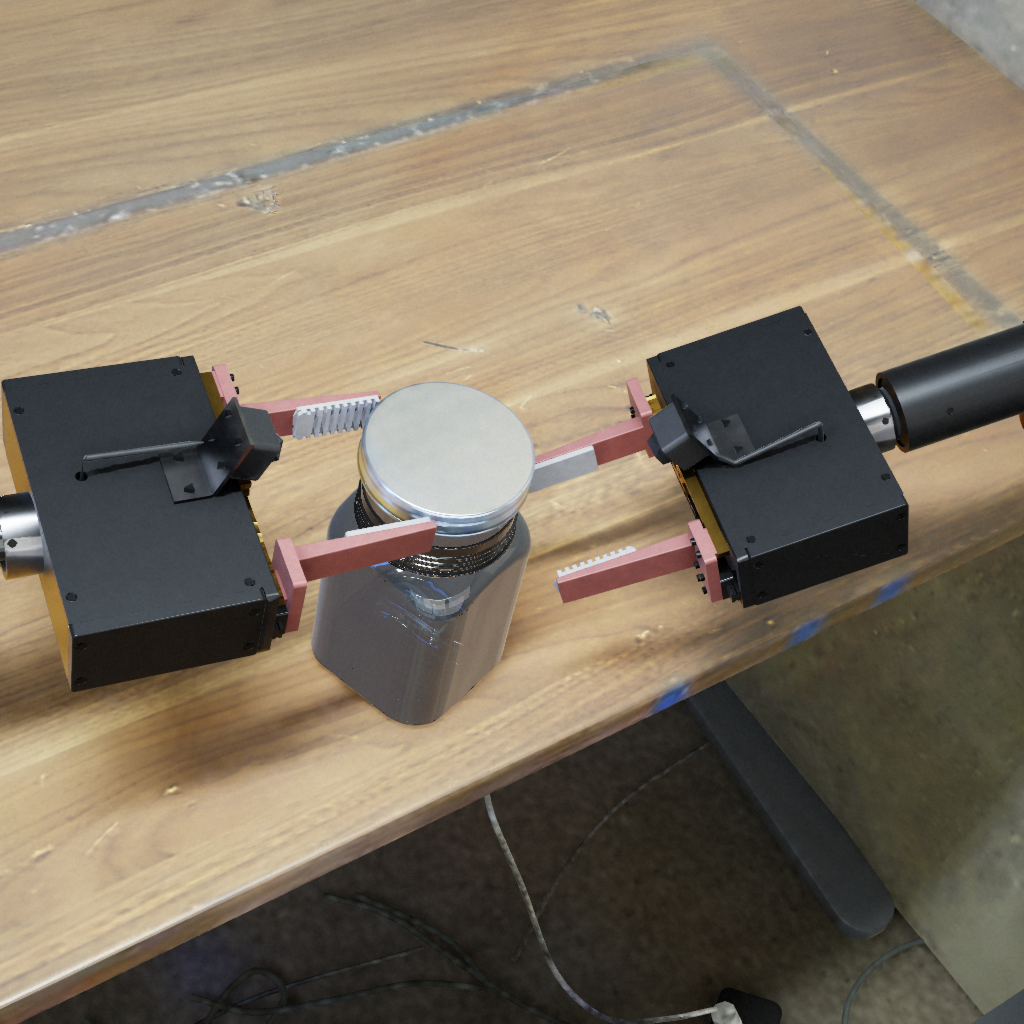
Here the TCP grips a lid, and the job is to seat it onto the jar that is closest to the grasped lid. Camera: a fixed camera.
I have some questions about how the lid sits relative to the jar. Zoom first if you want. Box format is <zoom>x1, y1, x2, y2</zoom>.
<zoom>330, 330, 610, 610</zoom>
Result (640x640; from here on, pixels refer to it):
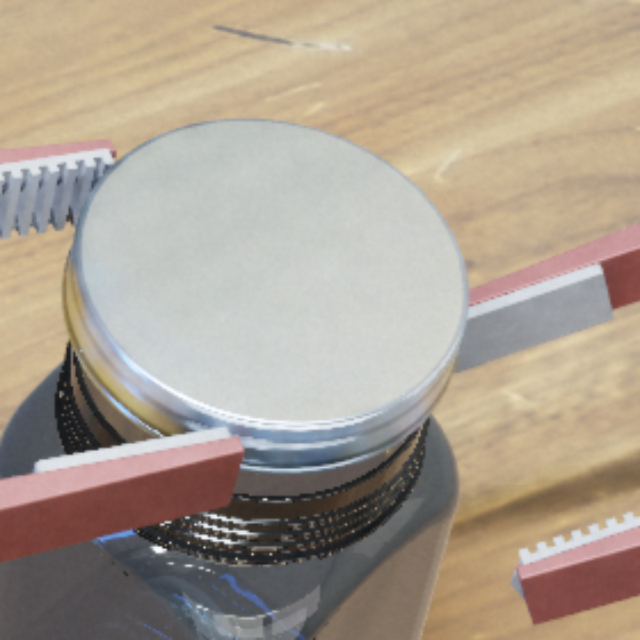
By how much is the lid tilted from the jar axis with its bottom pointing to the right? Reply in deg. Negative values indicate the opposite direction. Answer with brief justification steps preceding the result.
Bottom at [258, 315]
10 mm back along its center line: [266, 285]
If it were straight, that would be at [265, 282]
The difference has a component of 1.6 px to the right
At about 4.86 px/mm, that's 1.6 / 4.86 = 0.3 mm
Its top leans asin(0.3 / 10) = 2° that way, so its bottom points to the left
=> -2
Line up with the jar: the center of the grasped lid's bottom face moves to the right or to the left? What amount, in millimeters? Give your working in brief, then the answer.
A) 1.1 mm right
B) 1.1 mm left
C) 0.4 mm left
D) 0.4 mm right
Bottom at [258, 315], jar at [253, 361]
Gap along the axis ≈ 13.8 mm
Pushed straight on, it lands at [248, 359]
Its miss has a component of 5.0 px to the left
Scale that way ≈ 4.76 px/mm
Offset = 5.0 / 4.76 = 1.1 mm
=> A
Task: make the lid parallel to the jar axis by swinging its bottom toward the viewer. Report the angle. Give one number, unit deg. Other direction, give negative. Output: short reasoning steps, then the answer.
If it were straight, the lid would be seen about 43° from end-on
It's seen about 40° from end-on
Its top leans 43 - 40 = 3° toward the viewer, so its bottom points away from the viewer
=> 3
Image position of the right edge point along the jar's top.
[431, 398]
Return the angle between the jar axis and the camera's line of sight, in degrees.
43
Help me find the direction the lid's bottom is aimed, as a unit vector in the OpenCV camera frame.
[-0.20, 0.60, 0.77]
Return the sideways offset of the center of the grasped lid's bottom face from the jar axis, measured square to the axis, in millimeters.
1.1
